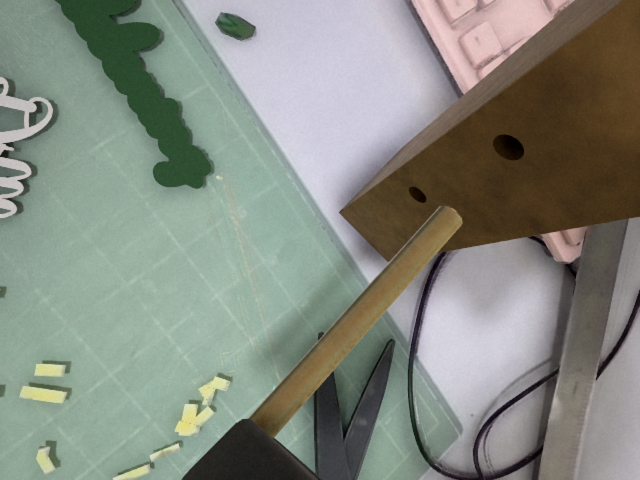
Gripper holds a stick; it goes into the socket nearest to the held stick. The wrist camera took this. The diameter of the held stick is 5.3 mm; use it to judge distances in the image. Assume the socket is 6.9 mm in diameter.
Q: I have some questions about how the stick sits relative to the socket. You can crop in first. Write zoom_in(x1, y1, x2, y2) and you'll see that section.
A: zoom_in(300, 100, 560, 360)
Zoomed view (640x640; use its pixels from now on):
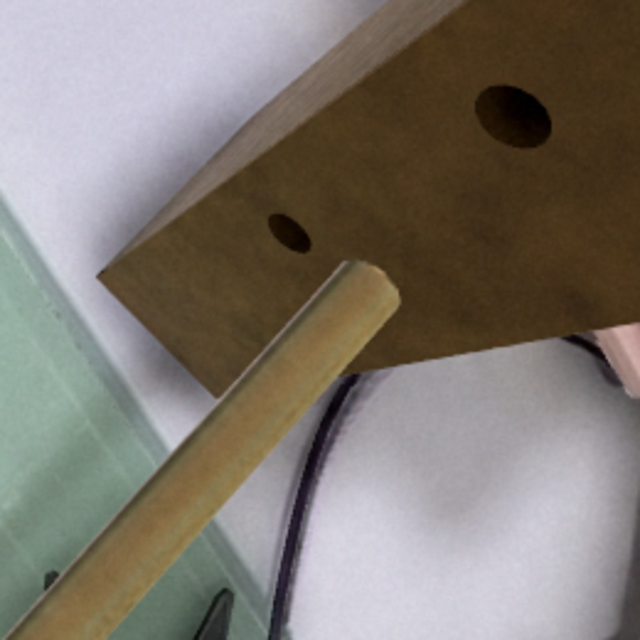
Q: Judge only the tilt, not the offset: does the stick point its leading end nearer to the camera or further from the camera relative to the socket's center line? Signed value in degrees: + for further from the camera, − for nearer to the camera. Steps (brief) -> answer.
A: If it were straight, the stick would be seen about 61° from end-on
It's seen about 65° from end-on
Its rear end leans 65 - 61 = 4° further from the camera, so its leading end points nearer to the camera
=> -4
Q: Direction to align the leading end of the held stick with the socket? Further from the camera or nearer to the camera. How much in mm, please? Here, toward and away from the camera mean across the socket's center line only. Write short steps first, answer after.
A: Leading end at (374, 280), socket at (512, 117)
Gap along the axis ≈ 22.6 mm
Pushed straight in, it lands at (536, 95)
Its miss has a component of 32.2 px nearer to the camera
Scale that way ≈ 8.62 px/mm
Offset = 32.2 / 8.62 = 3.7 mm
=> 3.7 mm further
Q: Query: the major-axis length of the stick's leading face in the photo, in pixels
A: 70
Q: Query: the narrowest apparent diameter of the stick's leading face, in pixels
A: 30
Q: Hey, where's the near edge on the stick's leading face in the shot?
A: (384, 268)
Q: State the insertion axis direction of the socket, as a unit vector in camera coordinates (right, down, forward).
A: [0.68, -0.70, 0.24]
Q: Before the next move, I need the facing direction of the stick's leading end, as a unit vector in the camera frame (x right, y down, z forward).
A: [0.68, -0.71, 0.16]
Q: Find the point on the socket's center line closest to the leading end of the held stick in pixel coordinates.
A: (356, 295)
